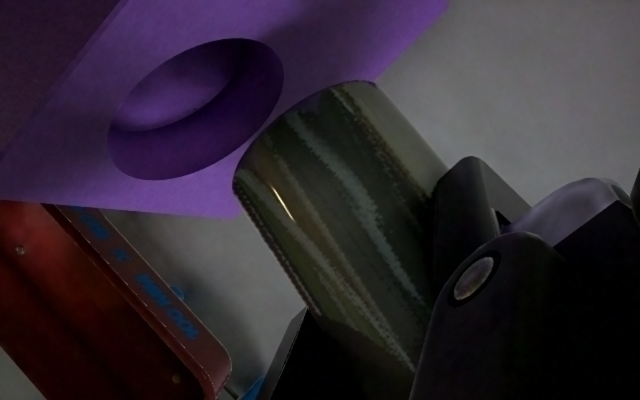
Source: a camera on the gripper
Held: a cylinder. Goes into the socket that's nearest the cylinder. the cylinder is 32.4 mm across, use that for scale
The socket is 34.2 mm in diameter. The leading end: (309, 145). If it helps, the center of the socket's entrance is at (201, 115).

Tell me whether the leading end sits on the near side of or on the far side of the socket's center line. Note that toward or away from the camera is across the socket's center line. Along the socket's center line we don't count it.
far side

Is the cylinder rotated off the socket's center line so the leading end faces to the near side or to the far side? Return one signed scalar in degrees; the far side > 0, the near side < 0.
0

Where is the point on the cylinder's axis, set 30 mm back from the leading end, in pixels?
(410, 281)

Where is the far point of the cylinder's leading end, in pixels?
(326, 176)

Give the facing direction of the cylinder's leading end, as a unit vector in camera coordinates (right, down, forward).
[-0.55, -0.76, 0.35]

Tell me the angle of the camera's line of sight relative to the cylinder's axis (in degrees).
65°

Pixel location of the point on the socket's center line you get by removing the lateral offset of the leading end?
(240, 173)

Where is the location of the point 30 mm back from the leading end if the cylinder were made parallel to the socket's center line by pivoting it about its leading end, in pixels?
(410, 280)

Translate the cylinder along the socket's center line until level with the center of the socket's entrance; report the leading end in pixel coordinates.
(270, 92)

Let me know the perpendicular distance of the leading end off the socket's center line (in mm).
14 mm
